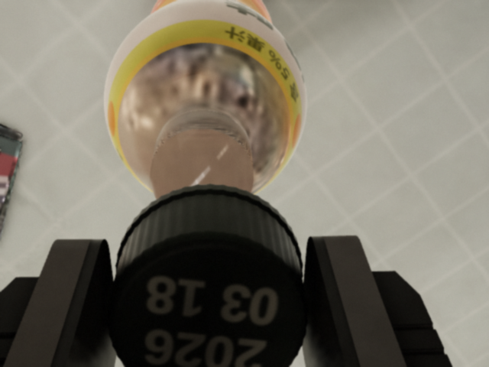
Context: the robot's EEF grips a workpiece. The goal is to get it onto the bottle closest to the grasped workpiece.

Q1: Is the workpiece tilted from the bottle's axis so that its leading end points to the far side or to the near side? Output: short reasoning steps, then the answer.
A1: If it were straight, the workpiece would be seen about 32° from end-on
It's seen about 29° from end-on
Its rear end leans 32 - 29 = 3° to the near side, so its leading end points to the far side
So: Far side
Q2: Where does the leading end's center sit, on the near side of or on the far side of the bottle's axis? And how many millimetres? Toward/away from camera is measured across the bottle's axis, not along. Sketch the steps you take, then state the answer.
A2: Leading end at (210,268), bottle at (202,178)
Gap along the axis ≈ 45.8 mm
Pushed straight on, it lands at (211,166)
Its miss has a component of 11.6 px to the near side
Scale that way ≈ 3.87 px/mm
Offset = 11.6 / 3.87 = 3.0 mm
So: Near side, 3.0 mm
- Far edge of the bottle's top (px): (200,224)
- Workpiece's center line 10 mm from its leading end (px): (209,301)
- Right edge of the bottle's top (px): (254,179)
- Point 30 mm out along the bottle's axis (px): (199,238)
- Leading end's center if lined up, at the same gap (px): (196,283)
